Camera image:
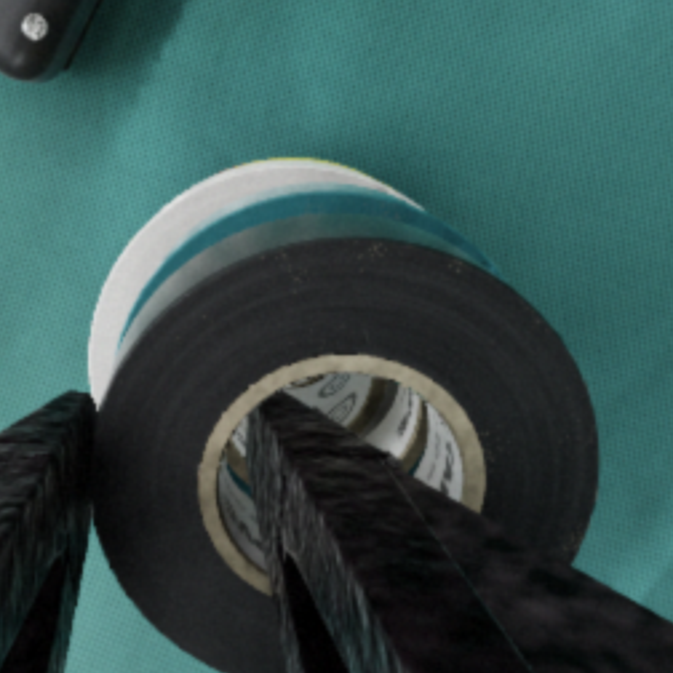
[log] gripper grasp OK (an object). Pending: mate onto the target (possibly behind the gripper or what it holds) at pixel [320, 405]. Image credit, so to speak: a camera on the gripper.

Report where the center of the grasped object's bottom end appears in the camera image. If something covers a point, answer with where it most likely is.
(322, 431)
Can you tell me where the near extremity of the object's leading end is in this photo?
(277, 218)
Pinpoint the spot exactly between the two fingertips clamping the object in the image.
(172, 410)
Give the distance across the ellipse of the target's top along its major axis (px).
431 px
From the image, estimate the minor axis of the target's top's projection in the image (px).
405 px
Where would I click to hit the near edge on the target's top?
(275, 194)
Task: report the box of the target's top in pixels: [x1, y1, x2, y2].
[112, 191, 541, 597]
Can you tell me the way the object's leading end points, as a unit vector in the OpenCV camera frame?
[0.05, -0.30, 0.95]
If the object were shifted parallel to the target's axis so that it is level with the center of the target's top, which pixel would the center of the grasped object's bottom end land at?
(317, 406)
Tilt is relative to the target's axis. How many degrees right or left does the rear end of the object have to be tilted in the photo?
2° left.
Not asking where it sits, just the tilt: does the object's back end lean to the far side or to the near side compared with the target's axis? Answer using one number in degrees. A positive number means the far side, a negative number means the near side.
4
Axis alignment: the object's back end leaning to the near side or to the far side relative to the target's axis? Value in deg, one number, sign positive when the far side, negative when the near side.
4
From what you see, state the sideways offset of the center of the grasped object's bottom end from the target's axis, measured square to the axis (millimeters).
0.5 mm
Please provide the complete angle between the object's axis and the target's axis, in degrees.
4°
